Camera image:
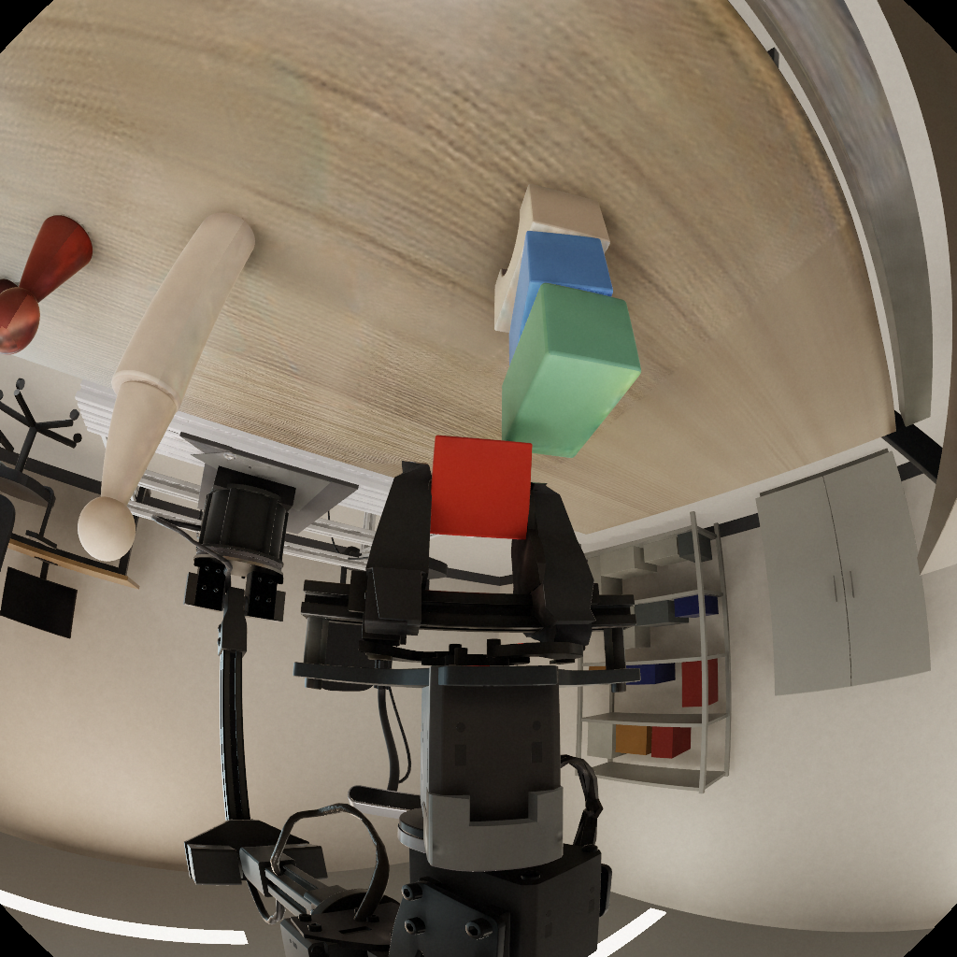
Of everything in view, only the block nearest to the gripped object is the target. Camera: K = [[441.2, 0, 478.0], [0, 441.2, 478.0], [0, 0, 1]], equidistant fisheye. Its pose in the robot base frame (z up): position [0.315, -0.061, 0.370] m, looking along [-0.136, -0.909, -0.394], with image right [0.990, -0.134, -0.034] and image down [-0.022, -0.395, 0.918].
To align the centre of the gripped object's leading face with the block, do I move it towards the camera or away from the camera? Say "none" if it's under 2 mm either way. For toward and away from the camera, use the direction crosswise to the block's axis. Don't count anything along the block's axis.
Towards

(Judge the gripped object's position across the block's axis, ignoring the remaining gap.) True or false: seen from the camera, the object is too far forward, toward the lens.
False

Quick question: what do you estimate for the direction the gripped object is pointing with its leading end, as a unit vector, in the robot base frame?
[0.07, 0.27, -0.96]

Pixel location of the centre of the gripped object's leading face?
[478, 447]

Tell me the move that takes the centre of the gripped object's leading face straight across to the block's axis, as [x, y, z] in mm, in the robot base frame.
[28.2, 7.8, 0.0]

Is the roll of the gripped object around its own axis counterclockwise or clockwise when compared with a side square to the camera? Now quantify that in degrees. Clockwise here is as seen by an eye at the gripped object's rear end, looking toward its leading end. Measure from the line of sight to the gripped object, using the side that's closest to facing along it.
Clockwise, 6.2°

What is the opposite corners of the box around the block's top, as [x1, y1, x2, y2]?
[500, 353, 645, 459]

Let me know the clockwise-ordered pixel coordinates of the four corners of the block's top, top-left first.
[546, 353], [645, 372], [574, 459], [500, 451]

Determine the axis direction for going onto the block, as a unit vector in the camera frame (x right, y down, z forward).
[0.03, -0.92, 0.39]

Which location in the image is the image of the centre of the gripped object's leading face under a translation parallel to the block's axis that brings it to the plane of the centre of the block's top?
[479, 431]

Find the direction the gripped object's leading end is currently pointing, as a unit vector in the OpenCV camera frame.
[0.06, -0.99, 0.13]

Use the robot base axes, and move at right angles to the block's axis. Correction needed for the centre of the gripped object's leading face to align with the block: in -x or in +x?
+x

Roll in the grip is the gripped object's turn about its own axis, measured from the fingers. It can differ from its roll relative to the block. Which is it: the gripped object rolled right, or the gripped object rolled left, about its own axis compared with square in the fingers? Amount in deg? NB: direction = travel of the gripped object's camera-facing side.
Left, 1.9°

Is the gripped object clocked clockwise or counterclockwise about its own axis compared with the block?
Counterclockwise

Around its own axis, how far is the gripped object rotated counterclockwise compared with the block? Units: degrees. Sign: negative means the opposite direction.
2.1

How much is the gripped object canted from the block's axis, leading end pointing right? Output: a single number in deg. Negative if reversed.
3.2

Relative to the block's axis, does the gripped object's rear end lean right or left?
Left

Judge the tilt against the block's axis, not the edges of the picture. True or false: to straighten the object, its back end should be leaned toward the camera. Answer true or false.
true

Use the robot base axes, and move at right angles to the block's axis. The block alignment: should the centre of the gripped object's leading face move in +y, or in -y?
+y

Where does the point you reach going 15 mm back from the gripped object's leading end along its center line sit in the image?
[476, 492]
